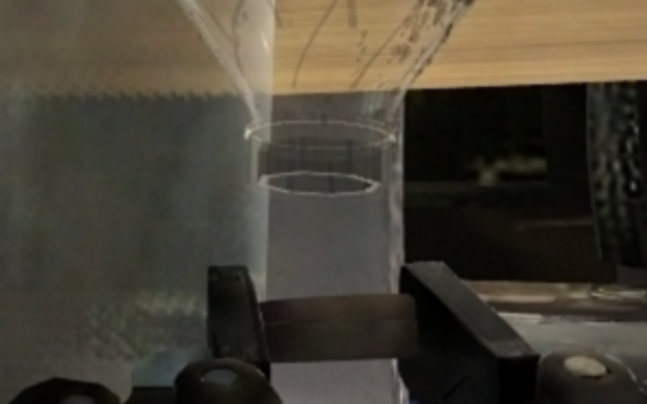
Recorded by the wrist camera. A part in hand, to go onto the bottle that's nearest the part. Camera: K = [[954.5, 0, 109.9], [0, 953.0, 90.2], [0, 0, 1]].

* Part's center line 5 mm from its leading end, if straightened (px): (330, 331)
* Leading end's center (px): (331, 300)

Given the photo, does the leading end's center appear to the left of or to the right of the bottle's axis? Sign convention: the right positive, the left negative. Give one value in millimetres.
2

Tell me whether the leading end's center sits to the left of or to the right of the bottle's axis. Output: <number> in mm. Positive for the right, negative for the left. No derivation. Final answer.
2
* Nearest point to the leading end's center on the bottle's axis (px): (315, 298)
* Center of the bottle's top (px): (317, 184)
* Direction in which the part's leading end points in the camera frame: [-0.04, -0.96, 0.27]

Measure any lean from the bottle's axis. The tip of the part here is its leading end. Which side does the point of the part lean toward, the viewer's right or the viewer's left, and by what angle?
The viewer's left, 6.5°

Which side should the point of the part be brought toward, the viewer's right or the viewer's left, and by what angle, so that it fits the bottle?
The viewer's right, 6.5°
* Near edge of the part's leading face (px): (331, 295)
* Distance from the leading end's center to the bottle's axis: 3 mm
